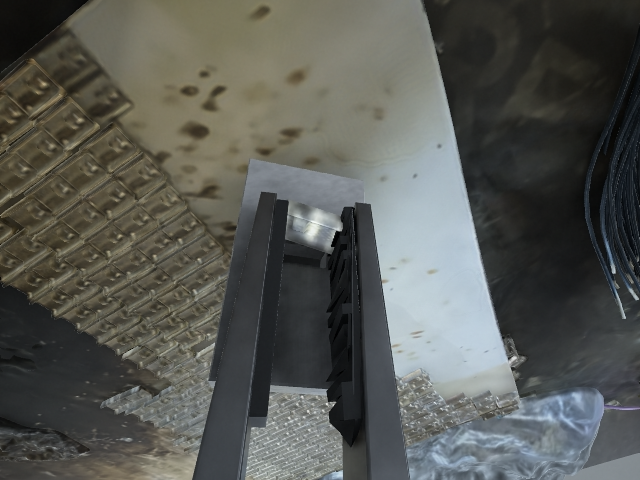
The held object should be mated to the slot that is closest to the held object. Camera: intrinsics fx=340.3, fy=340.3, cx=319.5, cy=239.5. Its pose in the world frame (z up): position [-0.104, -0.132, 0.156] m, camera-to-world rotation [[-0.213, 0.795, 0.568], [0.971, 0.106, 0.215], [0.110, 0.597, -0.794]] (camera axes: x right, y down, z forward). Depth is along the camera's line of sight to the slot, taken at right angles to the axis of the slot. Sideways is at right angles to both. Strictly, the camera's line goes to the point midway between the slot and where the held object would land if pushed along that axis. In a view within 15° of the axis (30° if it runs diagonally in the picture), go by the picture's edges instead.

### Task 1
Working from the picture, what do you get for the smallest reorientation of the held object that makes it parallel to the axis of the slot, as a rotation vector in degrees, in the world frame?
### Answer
[-2, 6, -5]
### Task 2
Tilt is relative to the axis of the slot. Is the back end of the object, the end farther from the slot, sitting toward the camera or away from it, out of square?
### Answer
Away from it
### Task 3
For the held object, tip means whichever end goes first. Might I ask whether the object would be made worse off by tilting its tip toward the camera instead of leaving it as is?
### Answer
Yes
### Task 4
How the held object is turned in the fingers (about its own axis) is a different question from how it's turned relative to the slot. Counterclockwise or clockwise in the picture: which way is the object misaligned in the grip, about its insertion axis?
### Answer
clockwise
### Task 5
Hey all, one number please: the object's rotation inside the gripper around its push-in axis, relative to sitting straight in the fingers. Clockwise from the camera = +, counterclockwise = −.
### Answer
14.9°
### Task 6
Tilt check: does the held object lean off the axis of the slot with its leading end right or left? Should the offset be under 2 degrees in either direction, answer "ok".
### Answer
right
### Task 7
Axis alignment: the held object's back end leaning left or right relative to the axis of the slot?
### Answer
left
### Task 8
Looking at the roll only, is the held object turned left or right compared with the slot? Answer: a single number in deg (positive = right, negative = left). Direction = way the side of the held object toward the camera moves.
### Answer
-15.0
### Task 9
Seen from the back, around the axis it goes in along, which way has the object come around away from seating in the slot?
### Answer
Clockwise
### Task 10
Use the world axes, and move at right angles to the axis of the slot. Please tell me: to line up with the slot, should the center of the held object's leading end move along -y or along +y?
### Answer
-y
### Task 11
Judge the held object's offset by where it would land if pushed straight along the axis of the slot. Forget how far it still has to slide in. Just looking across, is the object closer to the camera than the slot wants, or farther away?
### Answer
farther away
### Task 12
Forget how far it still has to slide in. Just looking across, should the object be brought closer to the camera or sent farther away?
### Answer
closer
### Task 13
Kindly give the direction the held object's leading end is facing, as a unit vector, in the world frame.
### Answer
[0.93, 0.10, -0.35]
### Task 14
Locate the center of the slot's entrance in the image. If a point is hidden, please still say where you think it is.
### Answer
(297, 254)
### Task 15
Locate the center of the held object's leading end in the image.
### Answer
(308, 241)
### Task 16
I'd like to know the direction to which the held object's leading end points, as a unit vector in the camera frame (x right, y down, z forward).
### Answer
[-0.14, 0.54, 0.83]
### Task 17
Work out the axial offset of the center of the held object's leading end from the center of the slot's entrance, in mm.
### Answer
6 mm
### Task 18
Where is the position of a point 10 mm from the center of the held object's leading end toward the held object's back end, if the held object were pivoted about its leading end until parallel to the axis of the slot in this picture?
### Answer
(316, 223)
